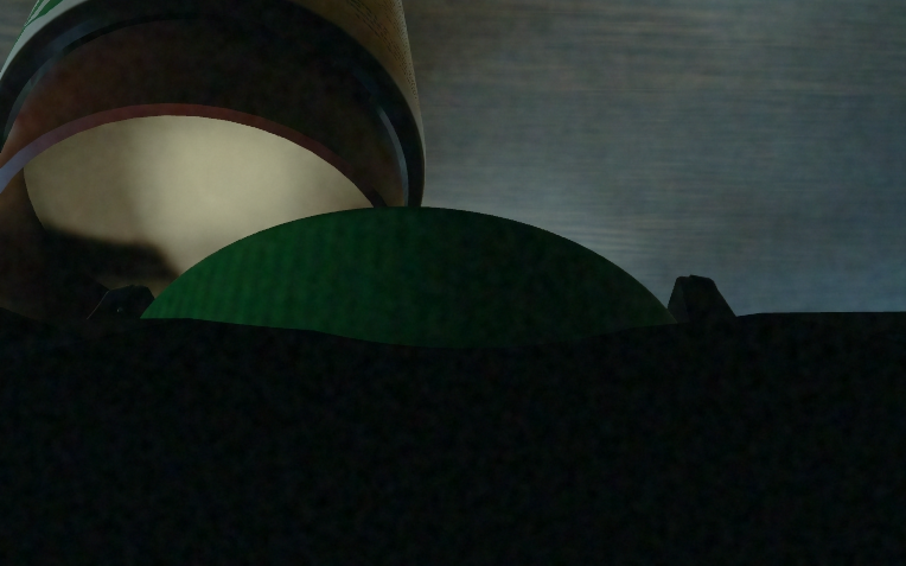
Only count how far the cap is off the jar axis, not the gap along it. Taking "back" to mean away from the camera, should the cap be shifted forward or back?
back

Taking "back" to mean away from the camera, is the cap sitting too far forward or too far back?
too far forward

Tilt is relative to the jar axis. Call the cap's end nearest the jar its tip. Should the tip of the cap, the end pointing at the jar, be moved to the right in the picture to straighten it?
No

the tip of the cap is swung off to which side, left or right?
right

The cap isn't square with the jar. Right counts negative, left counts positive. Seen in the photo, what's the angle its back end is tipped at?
5°

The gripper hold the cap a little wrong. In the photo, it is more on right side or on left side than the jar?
Right side

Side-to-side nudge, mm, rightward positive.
-27 mm

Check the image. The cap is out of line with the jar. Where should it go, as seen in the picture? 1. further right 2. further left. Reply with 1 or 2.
2
